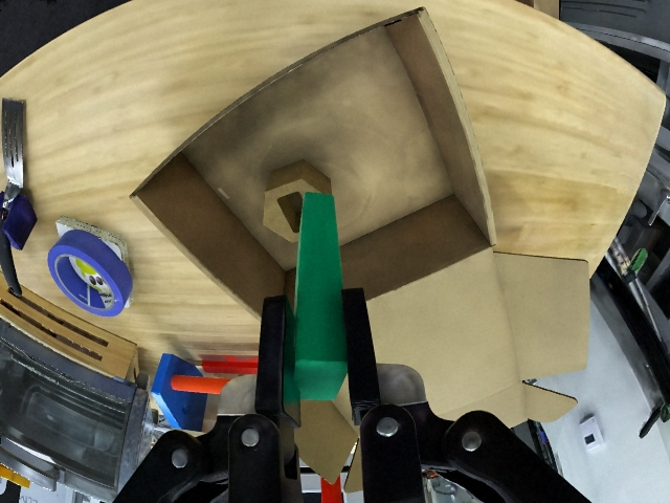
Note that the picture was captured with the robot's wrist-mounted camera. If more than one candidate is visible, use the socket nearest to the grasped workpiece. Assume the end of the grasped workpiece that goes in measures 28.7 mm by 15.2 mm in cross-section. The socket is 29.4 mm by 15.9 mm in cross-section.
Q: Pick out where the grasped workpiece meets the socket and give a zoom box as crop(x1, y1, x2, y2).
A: crop(110, 50, 490, 430)
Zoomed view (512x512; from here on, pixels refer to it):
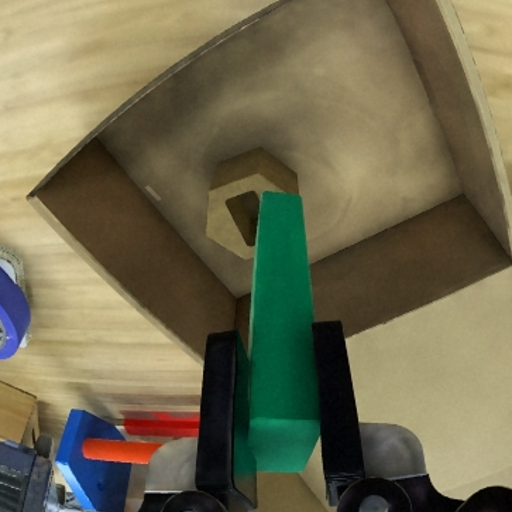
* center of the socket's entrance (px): [251, 219]
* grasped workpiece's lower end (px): [277, 224]
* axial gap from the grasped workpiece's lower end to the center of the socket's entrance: 33 mm
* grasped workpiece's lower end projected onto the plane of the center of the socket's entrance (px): [277, 185]
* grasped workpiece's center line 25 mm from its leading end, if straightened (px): [277, 265]
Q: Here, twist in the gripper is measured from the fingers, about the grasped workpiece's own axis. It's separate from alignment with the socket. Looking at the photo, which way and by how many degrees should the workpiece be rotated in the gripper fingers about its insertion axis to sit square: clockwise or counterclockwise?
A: counterclockwise, 15°
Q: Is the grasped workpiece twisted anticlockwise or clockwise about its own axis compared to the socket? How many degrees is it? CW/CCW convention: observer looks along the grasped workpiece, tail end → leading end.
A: 28 deg clockwise
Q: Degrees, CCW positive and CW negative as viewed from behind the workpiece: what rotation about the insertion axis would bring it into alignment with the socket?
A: 28°
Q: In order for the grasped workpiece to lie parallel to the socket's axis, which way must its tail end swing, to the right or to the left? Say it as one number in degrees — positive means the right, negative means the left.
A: 0
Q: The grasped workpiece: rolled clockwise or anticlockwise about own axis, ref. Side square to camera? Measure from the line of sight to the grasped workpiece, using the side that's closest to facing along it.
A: clockwise
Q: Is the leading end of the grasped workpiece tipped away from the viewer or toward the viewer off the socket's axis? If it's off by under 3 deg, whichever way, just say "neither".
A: neither
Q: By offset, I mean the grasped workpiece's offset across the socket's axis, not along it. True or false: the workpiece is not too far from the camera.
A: True
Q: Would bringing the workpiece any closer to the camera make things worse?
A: Yes
